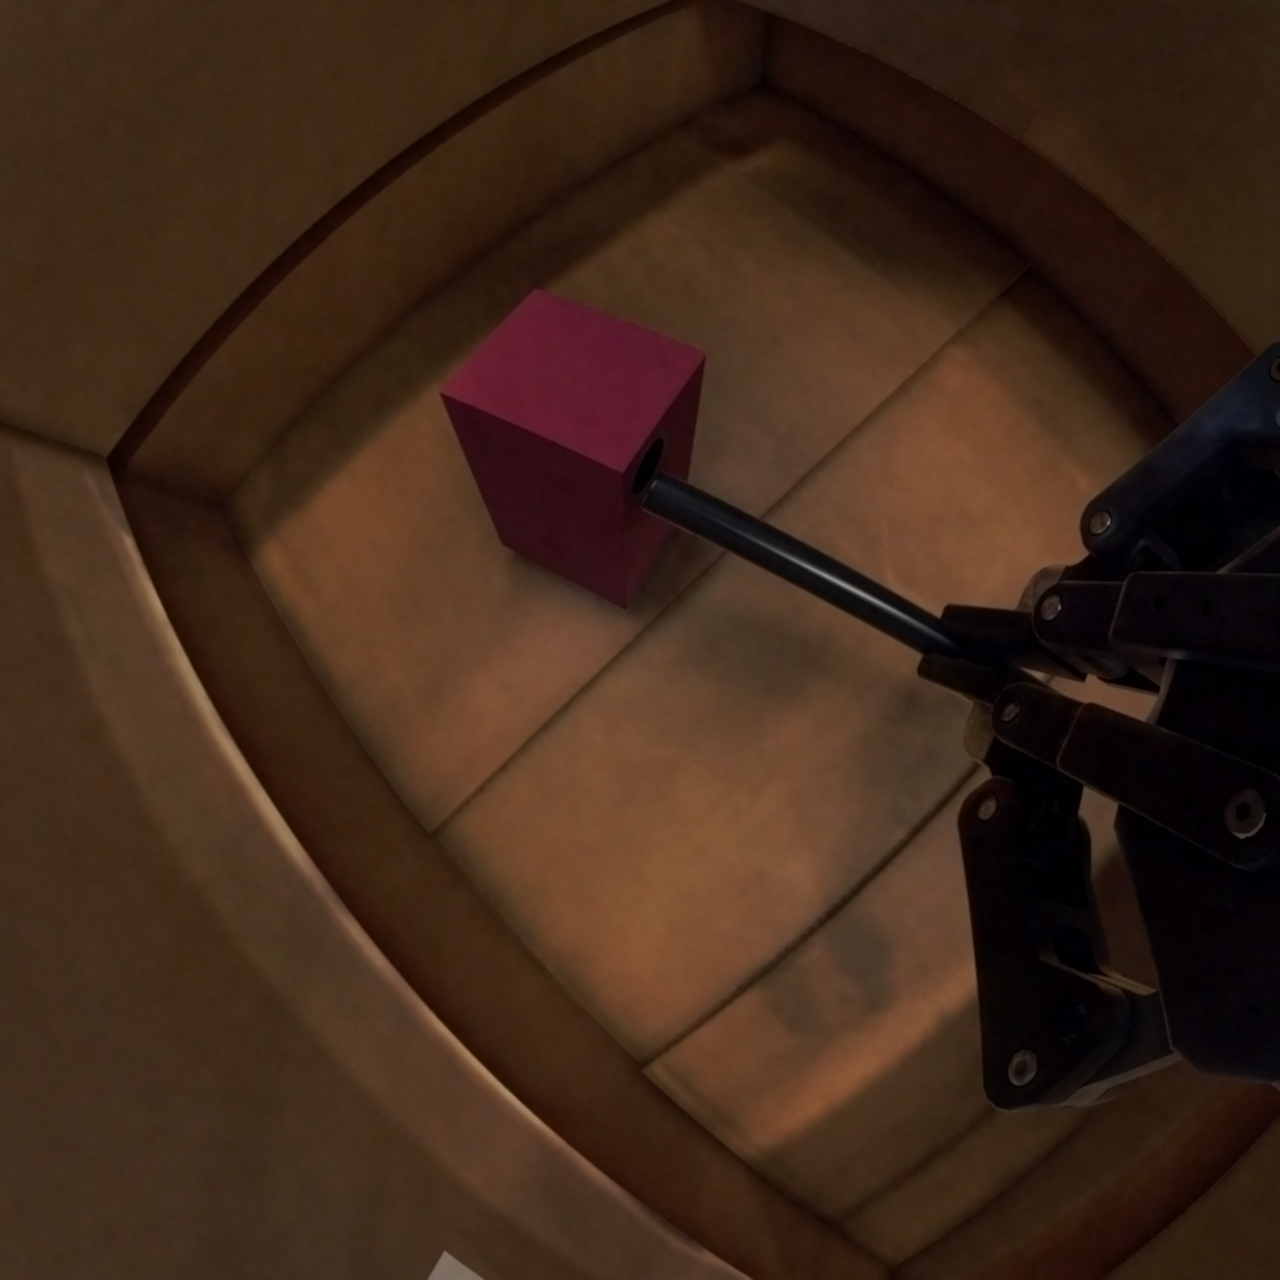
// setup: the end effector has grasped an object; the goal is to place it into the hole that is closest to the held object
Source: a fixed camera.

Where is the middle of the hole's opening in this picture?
(648, 466)

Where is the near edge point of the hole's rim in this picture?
(641, 462)

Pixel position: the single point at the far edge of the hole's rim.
(655, 470)

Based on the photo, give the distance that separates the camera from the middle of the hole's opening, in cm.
14.5 cm

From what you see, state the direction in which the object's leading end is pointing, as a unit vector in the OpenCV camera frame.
[-0.90, -0.43, -0.05]

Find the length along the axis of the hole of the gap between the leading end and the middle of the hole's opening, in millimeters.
2.7 mm

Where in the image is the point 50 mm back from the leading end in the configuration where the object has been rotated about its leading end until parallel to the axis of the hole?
(850, 591)

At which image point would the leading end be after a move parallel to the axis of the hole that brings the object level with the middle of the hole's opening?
(639, 483)

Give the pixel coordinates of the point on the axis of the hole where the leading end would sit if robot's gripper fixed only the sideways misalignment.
(659, 471)

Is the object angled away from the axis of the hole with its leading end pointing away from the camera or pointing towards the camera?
Towards

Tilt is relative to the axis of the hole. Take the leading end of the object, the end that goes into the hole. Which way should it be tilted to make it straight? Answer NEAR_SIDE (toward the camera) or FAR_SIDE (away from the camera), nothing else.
FAR_SIDE

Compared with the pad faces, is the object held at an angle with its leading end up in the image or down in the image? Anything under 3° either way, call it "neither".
neither

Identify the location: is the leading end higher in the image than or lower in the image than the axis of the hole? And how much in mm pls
Lower, 4.4 mm

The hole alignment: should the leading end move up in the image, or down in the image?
Up
